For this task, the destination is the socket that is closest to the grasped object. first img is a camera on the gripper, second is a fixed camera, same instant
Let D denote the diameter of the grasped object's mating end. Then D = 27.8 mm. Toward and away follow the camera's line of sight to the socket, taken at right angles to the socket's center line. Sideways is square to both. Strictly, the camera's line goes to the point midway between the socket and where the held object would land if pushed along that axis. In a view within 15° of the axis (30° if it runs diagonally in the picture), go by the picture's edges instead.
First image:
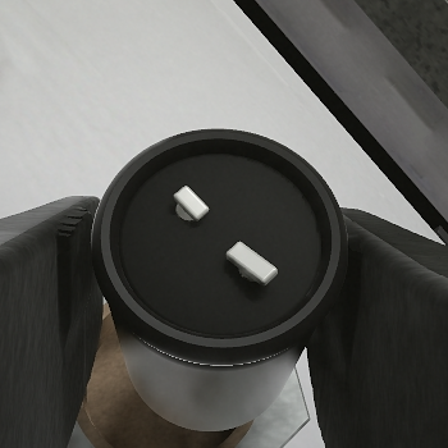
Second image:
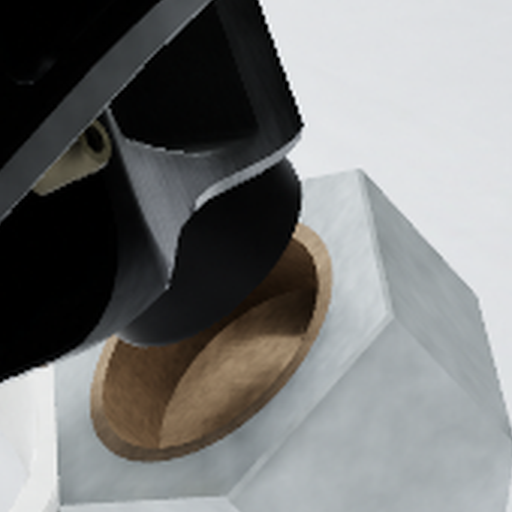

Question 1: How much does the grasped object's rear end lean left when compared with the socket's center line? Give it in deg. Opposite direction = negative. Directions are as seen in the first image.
1.2
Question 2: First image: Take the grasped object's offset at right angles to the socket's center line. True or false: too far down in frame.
False
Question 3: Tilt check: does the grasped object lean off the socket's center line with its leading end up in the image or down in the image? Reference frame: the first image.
down
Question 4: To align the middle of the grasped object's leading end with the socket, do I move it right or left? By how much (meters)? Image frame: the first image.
left, 0.007 m
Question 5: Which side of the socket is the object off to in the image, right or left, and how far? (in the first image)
Right, 7 mm
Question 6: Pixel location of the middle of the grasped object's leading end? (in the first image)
(208, 347)
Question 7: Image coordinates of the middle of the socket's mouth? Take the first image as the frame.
(167, 372)
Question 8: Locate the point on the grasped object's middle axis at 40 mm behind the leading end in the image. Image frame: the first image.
(219, 247)
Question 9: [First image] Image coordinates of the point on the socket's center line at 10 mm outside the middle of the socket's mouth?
(167, 359)
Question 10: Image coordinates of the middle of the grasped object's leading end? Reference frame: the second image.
(207, 254)
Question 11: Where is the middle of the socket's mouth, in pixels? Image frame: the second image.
(207, 337)
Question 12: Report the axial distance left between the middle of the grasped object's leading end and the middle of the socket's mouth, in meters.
0.010 m
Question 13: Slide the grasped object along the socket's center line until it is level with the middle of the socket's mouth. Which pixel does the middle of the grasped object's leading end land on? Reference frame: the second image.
(257, 304)
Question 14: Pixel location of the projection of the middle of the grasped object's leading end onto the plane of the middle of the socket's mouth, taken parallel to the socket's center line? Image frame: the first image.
(205, 362)
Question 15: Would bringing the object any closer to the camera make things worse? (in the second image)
Yes
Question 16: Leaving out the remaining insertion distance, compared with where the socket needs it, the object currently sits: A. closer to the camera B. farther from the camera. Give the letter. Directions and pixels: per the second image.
A
